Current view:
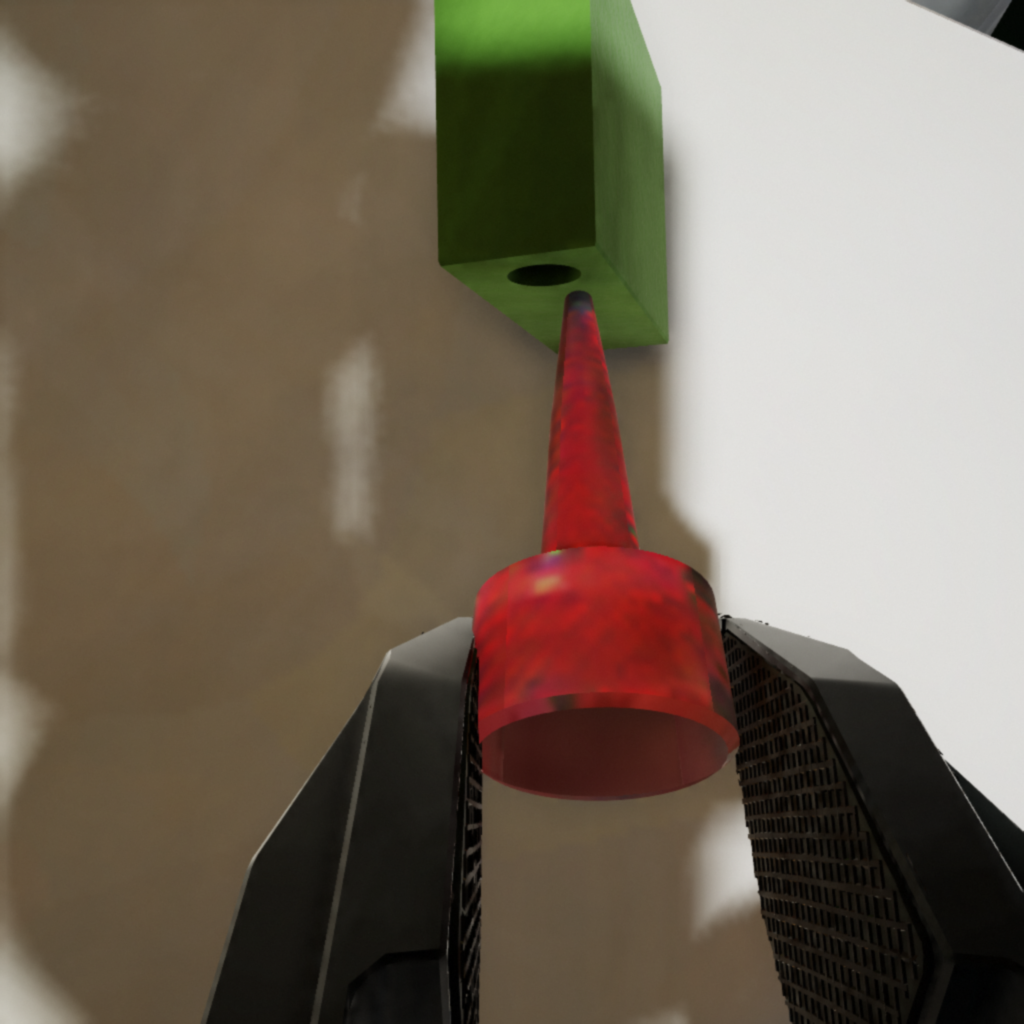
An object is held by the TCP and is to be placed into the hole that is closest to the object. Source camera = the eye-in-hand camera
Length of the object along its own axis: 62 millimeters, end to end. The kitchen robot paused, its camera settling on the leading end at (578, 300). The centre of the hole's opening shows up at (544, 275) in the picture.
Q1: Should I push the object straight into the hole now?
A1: Not yet. Swing the object's rear end 30° farther from the camera, pivoting on its leading end. Shift the object 4 mm left and 2 mm closer to the camera. Then slide it straight in.
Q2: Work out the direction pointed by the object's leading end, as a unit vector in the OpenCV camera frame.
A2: [0.00, -0.84, 0.54]
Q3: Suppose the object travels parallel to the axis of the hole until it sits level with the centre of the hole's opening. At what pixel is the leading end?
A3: (577, 278)
